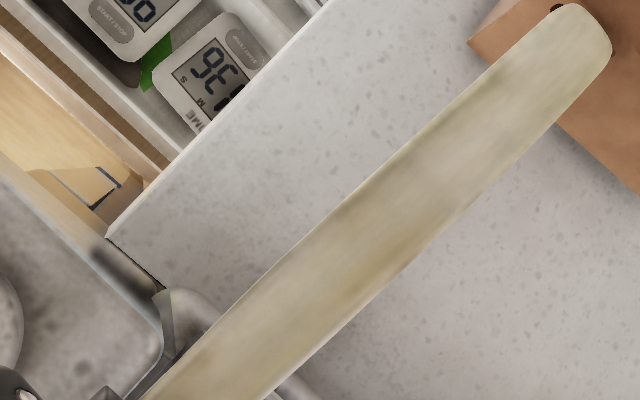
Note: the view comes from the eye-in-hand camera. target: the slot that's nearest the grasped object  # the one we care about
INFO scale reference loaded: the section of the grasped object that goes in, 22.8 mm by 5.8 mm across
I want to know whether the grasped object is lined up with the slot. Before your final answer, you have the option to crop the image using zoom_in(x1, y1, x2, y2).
zoom_in(340, 0, 640, 300)
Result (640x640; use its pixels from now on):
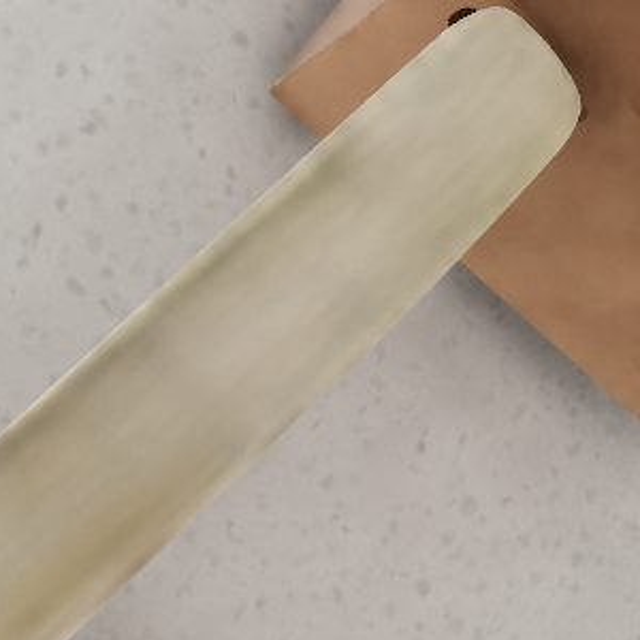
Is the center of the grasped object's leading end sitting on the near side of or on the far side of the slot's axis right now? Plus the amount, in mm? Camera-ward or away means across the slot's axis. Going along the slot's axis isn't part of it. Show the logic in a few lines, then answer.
Leading end at [542, 51], slot at [517, 68]
Gap along the axis ≈ 6.3 mm
Pushed straight in, it lands at [568, 17]
Its miss has a component of 70.7 px to the near side
Scale that way ≈ 4.29 px/mm
Offset = 70.7 / 4.29 = 16.5 mm
=> Near side, 16.5 mm
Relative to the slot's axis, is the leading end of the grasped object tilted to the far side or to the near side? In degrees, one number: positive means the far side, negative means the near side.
8
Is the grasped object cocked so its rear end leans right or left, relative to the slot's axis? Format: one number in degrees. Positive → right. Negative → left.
-7
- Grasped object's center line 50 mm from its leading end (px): [303, 280]
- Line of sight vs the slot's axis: 58°
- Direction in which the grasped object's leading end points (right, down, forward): [0.72, -0.66, 0.23]
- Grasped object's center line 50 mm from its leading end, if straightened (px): [327, 329]
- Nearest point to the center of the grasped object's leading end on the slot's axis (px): [493, 99]
